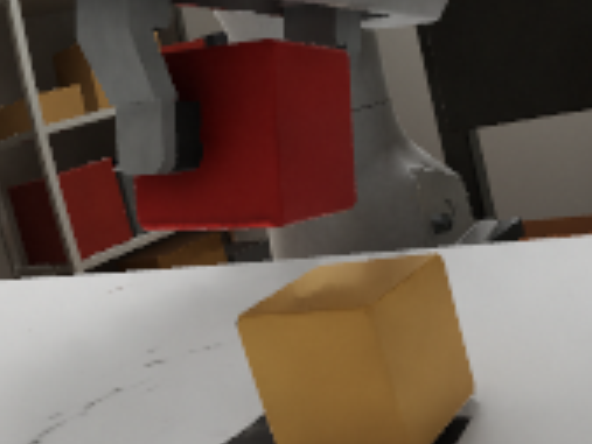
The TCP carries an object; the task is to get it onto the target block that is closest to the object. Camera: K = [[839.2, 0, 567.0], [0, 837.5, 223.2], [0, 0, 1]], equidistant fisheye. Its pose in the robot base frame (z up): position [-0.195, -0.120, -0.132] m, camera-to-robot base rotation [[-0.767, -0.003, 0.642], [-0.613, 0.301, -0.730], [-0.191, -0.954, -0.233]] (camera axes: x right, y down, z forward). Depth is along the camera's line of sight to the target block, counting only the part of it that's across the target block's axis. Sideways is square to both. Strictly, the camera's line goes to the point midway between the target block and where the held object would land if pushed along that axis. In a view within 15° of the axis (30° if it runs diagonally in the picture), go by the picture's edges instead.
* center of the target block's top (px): (339, 283)
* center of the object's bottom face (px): (250, 219)
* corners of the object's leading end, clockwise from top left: (135, 231), (227, 212), (359, 208), (281, 228)
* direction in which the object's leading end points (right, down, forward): [0.04, 0.99, 0.12]
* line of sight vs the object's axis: 85 degrees
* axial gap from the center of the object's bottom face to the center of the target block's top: 24.8 mm
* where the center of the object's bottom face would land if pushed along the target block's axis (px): (273, 301)

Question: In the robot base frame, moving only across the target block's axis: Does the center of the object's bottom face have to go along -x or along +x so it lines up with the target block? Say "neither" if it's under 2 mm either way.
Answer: -x

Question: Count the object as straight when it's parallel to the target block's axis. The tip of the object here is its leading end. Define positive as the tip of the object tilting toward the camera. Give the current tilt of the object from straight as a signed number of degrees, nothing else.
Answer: 3

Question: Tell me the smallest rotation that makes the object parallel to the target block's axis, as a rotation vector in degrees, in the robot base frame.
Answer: [-11, 2, 0]

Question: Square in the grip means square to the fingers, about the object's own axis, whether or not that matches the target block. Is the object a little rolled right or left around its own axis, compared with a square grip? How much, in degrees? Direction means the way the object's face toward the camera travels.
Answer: right, 10 degrees

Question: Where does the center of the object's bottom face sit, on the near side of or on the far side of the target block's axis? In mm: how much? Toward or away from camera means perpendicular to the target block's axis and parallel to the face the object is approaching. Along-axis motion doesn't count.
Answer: Hard to tell from this view: probably between 8.0 mm to the near side and 10.0 mm to the far side. I'd look again from closer, or from another side.

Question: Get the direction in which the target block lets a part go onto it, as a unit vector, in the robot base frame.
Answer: [0.00, 0.00, -1.00]

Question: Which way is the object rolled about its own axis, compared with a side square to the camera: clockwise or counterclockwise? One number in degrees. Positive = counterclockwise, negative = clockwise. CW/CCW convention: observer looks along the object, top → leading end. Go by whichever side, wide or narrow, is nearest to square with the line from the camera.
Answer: -32
